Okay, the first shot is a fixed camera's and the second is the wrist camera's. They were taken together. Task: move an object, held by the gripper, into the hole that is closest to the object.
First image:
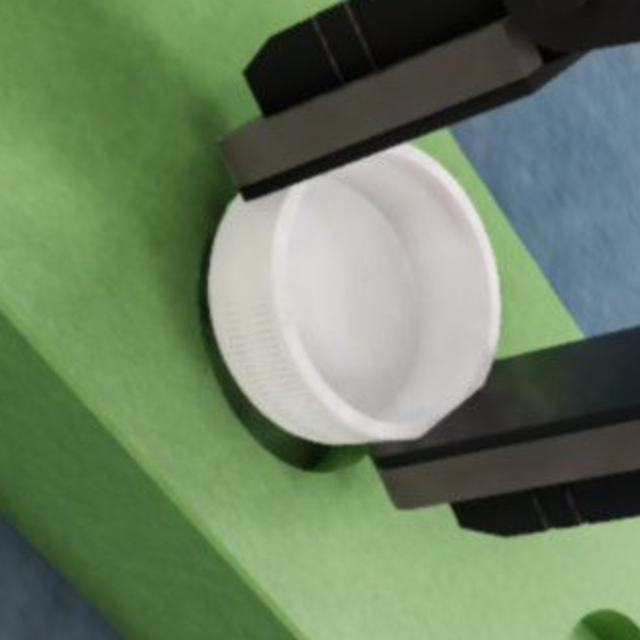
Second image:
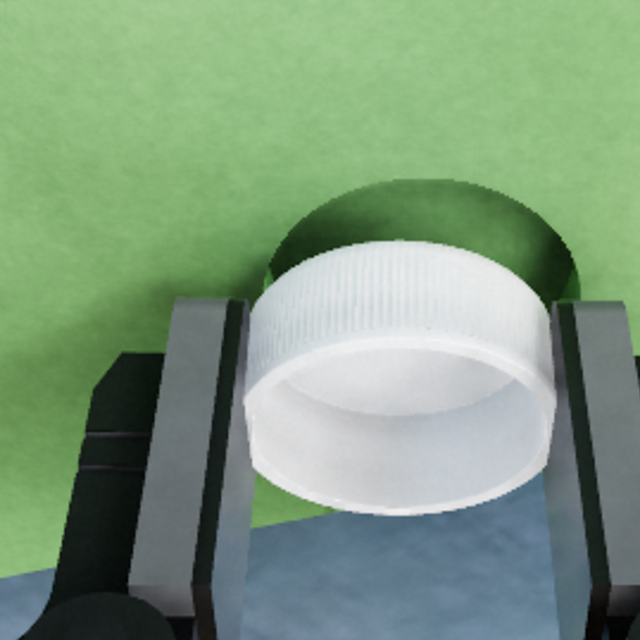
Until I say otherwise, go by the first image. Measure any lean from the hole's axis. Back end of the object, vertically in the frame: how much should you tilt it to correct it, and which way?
3°, up

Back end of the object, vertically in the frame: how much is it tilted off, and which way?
3°, down

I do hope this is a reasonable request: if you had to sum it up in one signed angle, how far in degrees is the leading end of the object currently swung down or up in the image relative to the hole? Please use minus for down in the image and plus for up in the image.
+3°

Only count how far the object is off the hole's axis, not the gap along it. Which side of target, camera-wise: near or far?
Near.

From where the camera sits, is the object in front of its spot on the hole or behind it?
in front

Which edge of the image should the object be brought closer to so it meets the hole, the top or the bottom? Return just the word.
bottom

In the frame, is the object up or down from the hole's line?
It's up from the line in the frame.

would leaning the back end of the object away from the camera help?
yes
